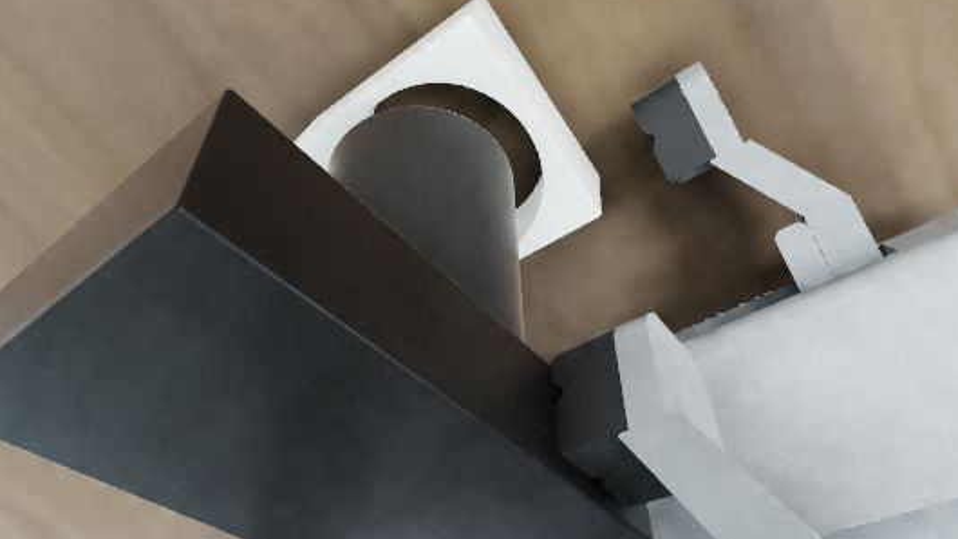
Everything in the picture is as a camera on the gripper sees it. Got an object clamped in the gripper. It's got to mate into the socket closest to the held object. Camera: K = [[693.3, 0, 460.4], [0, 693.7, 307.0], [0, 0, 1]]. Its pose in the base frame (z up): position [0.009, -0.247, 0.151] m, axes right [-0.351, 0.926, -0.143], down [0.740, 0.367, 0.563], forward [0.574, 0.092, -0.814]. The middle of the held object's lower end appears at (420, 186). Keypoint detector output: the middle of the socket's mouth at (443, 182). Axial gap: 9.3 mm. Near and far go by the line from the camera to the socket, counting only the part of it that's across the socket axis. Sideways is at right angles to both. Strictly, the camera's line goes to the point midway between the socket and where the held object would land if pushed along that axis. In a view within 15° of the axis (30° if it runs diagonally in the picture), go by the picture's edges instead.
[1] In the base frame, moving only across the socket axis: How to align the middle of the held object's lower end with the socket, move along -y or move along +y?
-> +y

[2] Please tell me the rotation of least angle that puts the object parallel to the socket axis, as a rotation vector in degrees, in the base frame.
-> [12, -10, 0]

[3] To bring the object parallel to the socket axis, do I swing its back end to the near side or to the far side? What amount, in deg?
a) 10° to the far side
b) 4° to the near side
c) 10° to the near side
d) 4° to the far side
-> c

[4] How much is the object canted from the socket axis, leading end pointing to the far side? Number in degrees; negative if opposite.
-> -10

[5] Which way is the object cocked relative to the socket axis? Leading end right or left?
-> Left

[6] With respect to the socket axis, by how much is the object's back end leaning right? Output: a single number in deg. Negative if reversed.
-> +12

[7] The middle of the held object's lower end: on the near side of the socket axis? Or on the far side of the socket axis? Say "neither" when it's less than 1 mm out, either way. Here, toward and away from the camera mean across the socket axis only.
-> Near side

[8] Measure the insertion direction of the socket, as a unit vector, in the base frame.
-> [0.00, 0.00, -1.00]
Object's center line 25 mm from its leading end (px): (414, 279)
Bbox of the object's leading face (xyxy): [327, 104, 513, 253]
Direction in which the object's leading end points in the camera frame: [0.01, -0.75, 0.66]
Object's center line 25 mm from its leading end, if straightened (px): (392, 250)
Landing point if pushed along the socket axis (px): (429, 167)
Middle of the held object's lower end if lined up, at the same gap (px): (435, 202)
